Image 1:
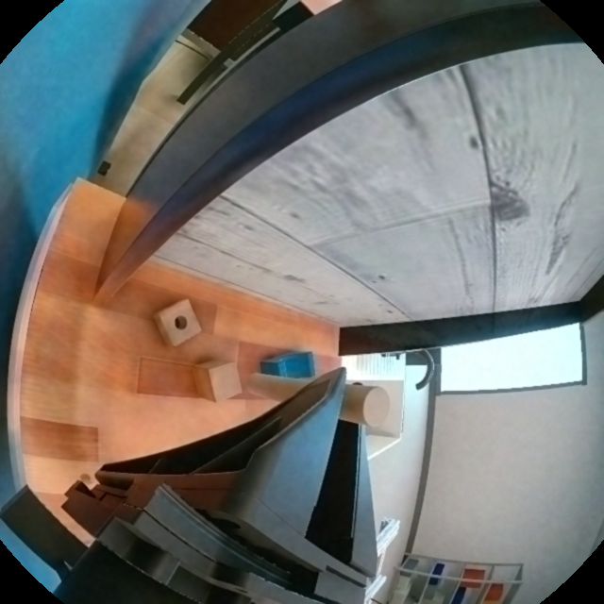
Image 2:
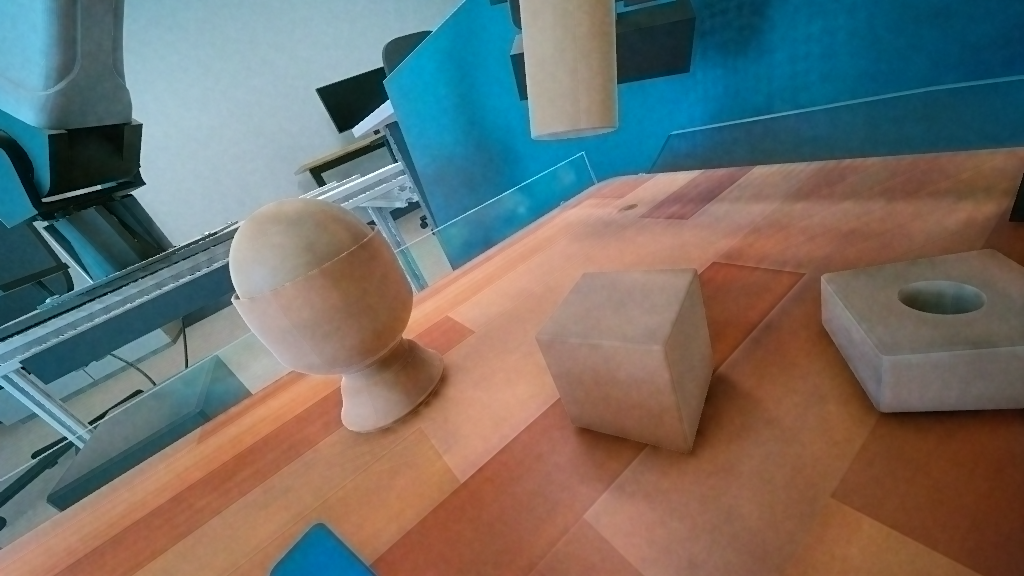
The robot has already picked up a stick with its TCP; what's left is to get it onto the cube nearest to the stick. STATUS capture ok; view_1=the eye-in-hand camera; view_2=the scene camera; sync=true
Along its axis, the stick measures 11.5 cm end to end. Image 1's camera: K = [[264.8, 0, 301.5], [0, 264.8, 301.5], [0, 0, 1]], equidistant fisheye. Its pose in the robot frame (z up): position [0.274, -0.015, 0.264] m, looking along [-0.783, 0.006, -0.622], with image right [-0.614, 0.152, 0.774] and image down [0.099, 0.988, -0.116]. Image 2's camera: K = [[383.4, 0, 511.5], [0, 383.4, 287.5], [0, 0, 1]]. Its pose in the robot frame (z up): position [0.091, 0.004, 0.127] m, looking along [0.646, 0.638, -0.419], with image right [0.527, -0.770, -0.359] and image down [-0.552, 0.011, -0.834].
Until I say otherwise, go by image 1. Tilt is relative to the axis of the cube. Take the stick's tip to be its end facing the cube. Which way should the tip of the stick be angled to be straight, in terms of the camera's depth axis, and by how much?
Toward the camera, 18°

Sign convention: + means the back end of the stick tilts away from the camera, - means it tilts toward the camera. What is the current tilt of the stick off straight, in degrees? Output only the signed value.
-18

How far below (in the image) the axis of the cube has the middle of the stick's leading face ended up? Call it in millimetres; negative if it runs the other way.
-2.6

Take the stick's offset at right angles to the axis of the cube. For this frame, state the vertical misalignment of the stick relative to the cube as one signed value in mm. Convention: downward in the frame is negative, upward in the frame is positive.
+2.6 mm

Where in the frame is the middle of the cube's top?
x=226, y=381

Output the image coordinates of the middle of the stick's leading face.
x=255, y=383

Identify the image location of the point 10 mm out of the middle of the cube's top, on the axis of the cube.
x=233, y=382

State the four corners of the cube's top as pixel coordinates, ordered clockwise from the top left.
x=208, y=369, x=236, y=360, x=242, y=392, x=216, y=403

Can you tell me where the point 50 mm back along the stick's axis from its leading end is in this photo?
x=290, y=389

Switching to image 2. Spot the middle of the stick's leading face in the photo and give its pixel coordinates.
x=574, y=134

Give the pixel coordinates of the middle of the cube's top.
x=614, y=301

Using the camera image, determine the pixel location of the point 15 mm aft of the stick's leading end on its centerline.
x=569, y=40

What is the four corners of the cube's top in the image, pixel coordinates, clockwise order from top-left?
x=583, y=271, x=697, y=266, x=664, y=348, x=532, y=336

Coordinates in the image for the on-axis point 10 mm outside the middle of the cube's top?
x=603, y=263

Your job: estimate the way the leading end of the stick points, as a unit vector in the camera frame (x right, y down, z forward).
[0.10, 0.95, 0.29]

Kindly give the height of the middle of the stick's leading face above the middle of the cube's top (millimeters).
37.5 mm

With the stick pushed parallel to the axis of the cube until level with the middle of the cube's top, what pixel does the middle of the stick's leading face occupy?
x=623, y=304

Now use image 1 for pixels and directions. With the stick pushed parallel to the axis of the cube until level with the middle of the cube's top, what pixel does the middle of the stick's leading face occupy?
x=226, y=378
